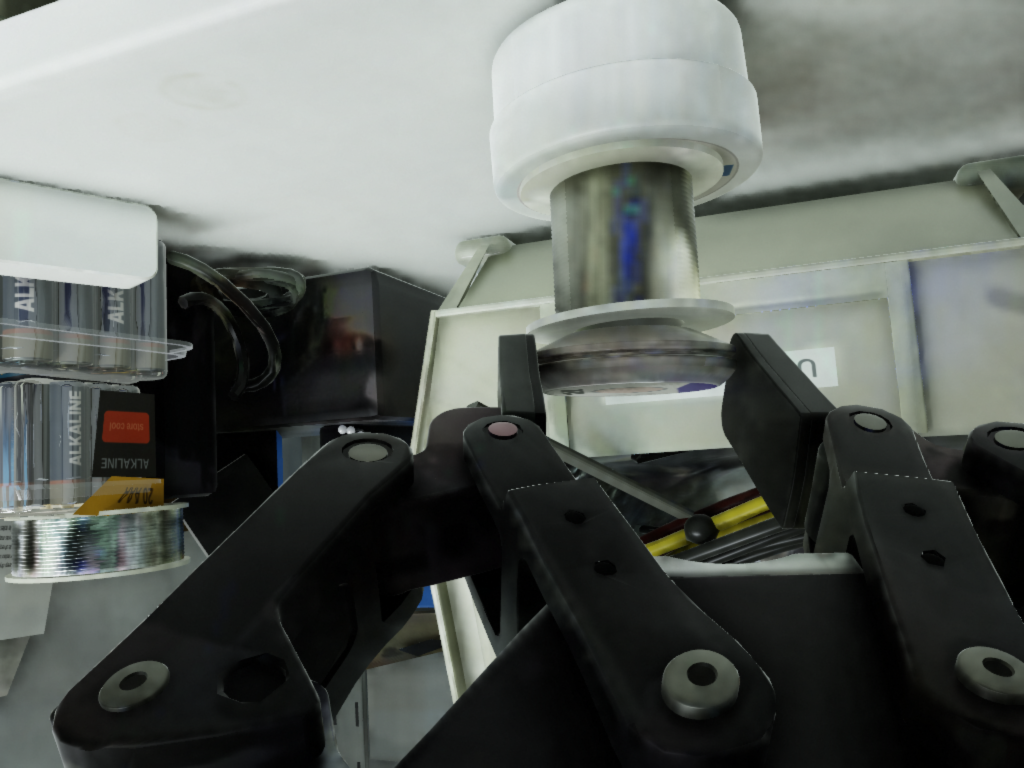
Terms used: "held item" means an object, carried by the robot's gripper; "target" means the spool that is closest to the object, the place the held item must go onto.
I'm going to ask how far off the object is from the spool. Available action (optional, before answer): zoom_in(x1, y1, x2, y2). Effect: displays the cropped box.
zoom_in(410, 100, 860, 550)
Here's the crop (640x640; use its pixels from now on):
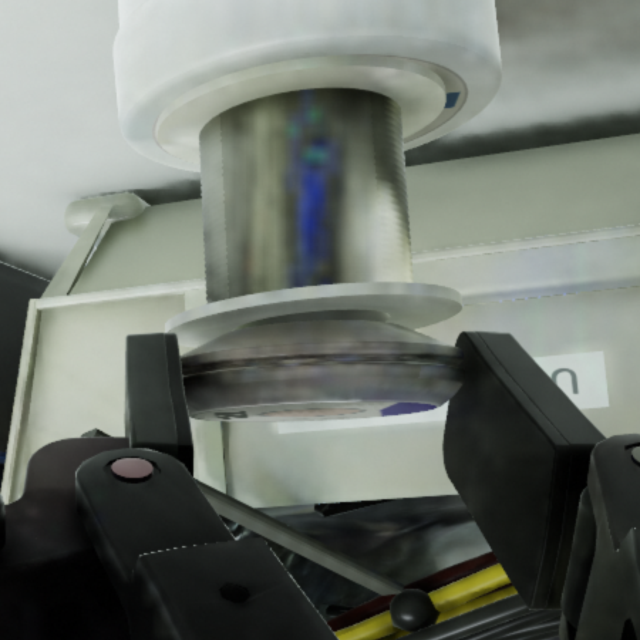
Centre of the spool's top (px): (309, 326)
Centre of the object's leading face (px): (311, 334)
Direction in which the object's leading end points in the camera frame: [-0.03, -1.00, 0.09]
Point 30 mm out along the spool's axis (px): (324, 531)
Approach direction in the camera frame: [-0.06, -0.99, 0.10]
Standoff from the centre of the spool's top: 2 mm
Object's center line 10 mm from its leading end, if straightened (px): (316, 403)
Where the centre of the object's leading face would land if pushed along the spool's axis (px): (310, 322)
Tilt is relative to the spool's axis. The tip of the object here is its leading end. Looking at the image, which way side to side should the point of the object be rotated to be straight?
Left
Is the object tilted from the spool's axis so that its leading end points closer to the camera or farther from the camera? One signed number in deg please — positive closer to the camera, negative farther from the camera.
1
